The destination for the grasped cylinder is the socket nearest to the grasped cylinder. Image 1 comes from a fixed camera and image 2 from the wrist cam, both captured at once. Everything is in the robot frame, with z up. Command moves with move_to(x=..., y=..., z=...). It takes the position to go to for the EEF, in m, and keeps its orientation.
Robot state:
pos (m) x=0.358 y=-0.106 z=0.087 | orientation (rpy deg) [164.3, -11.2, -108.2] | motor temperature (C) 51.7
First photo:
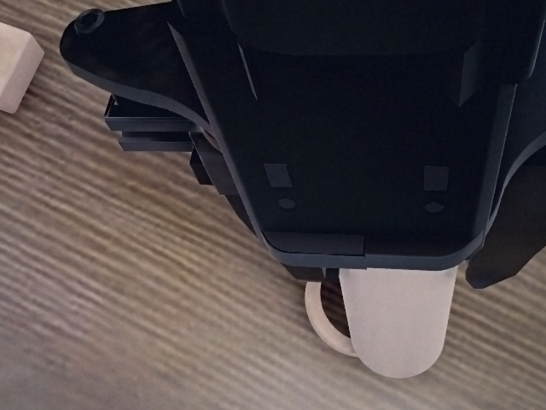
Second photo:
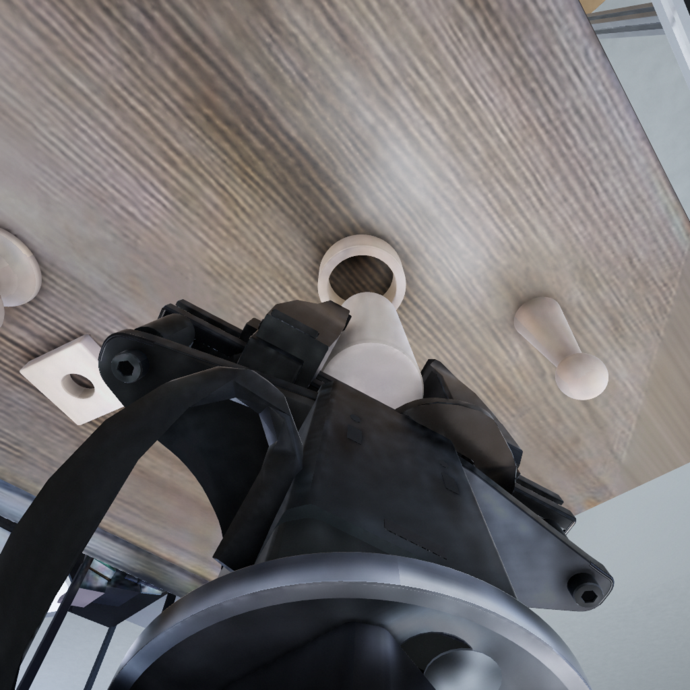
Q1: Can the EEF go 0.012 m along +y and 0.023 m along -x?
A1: move_to(x=0.335, y=-0.094, z=0.087)
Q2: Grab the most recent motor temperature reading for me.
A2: 51.7 C
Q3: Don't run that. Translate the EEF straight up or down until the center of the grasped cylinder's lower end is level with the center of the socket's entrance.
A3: move_to(x=0.358, y=-0.106, z=0.081)
